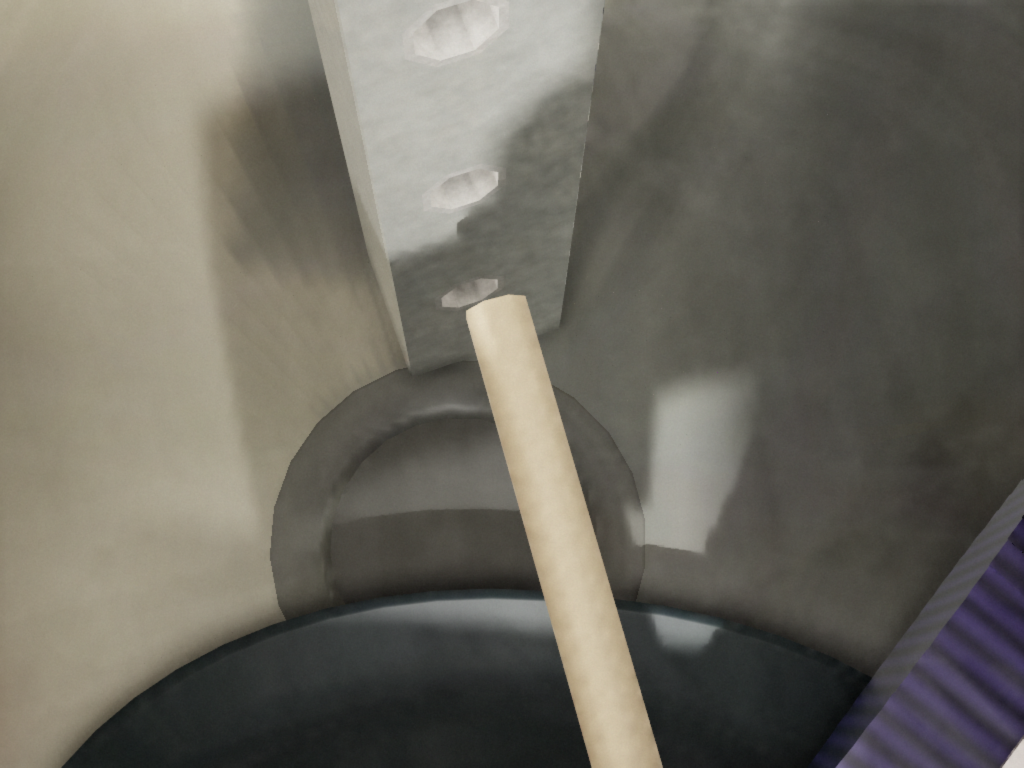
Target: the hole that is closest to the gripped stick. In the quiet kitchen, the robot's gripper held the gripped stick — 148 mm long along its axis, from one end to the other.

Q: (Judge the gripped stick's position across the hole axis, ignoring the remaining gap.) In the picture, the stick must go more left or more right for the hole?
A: More right

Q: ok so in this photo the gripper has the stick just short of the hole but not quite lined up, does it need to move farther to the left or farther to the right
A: farther to the right

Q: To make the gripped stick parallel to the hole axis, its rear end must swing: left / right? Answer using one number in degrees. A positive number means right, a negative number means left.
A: 5

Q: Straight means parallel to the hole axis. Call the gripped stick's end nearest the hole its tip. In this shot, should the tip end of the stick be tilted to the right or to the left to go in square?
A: It should be tilted to the left.

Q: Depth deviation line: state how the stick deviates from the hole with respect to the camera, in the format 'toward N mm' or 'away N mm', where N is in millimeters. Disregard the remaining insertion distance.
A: toward 4.2 mm

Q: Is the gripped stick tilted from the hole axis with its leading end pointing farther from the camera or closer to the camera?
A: closer

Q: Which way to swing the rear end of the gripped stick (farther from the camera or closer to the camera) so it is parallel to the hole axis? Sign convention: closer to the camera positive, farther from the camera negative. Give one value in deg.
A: 3
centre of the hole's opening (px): [464, 189]
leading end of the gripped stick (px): [495, 307]
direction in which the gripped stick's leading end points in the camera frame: [-0.27, -0.94, 0.23]
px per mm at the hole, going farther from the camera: 2.4

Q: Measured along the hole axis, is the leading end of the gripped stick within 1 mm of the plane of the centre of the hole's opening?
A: no
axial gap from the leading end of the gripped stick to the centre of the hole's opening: 23.9 mm
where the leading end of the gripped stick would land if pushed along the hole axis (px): [449, 184]
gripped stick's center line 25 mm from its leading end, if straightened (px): [547, 443]
